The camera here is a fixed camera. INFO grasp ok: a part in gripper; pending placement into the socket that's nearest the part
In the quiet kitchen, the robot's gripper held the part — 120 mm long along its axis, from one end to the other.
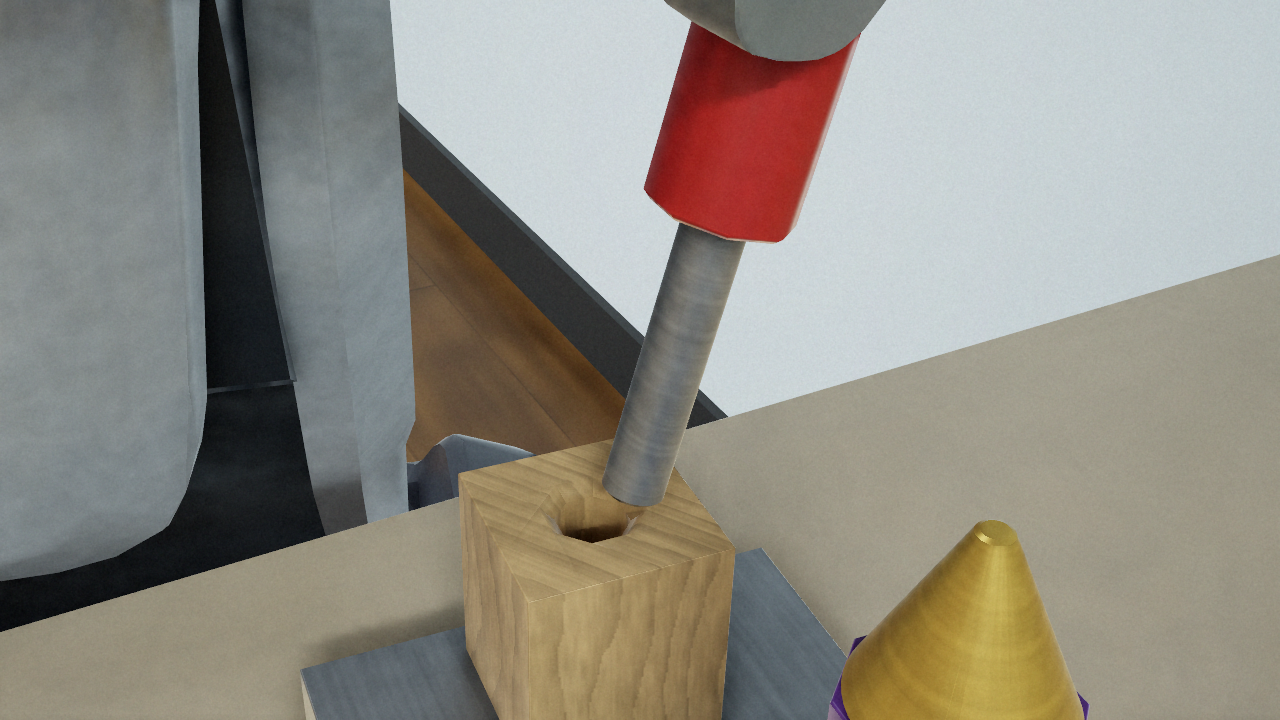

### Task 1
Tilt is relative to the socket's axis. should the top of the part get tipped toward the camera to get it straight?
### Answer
yes
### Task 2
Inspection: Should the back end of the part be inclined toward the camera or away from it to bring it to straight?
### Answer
The back end should be inclined 8° toward the camera.
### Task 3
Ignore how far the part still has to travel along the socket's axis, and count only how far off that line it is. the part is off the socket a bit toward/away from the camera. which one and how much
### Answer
toward, 6.9 mm
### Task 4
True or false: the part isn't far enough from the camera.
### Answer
True
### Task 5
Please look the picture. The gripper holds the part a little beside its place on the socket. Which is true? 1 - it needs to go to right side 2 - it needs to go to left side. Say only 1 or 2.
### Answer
2
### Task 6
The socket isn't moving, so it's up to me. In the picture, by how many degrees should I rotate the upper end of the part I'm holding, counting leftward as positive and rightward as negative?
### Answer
14°
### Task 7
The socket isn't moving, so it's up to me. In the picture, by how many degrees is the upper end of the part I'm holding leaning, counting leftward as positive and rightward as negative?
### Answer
-14°
